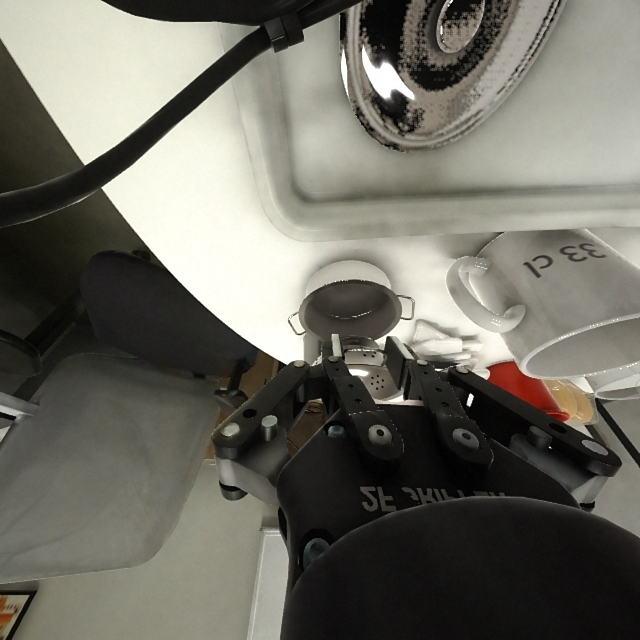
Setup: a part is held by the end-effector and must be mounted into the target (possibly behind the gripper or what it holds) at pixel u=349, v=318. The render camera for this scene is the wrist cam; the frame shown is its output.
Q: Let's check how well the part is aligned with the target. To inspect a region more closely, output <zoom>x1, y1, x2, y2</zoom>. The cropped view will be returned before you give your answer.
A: <zoom>270, 230, 450, 410</zoom>
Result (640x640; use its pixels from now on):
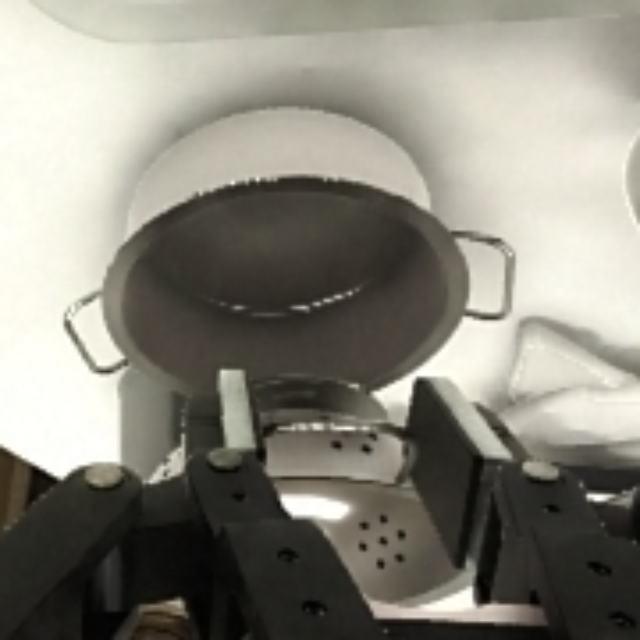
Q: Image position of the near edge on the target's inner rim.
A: (272, 193)
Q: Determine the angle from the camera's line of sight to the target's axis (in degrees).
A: 51°
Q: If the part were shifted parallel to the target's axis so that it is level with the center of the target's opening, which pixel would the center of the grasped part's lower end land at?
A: (285, 373)
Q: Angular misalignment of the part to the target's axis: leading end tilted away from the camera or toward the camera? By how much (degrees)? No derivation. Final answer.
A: toward, 2°
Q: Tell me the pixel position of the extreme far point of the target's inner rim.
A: (287, 403)
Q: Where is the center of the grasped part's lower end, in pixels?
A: (289, 427)
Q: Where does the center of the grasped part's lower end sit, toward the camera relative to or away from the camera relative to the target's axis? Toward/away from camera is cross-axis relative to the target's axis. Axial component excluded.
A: away
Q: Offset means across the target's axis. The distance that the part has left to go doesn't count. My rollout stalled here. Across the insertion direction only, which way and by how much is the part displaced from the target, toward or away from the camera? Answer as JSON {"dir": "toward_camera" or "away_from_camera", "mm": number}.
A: {"dir": "away_from_camera", "mm": 28.3}
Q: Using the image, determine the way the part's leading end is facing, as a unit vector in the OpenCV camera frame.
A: [0.04, -0.80, 0.60]
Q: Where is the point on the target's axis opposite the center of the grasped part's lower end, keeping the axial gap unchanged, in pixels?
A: (285, 371)
